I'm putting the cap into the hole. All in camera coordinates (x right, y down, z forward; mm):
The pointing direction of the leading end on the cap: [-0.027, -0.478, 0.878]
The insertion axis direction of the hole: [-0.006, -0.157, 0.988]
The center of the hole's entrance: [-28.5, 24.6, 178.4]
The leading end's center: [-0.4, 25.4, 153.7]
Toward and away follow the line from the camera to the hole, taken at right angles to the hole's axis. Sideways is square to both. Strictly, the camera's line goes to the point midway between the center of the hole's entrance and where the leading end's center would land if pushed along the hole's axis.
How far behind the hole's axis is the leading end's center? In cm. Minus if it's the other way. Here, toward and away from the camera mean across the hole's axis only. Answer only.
-1.01
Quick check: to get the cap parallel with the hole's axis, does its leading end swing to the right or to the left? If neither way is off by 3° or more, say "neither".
Right
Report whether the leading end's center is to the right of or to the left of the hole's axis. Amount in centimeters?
2.62 cm right
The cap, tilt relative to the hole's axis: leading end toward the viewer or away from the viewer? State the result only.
Toward
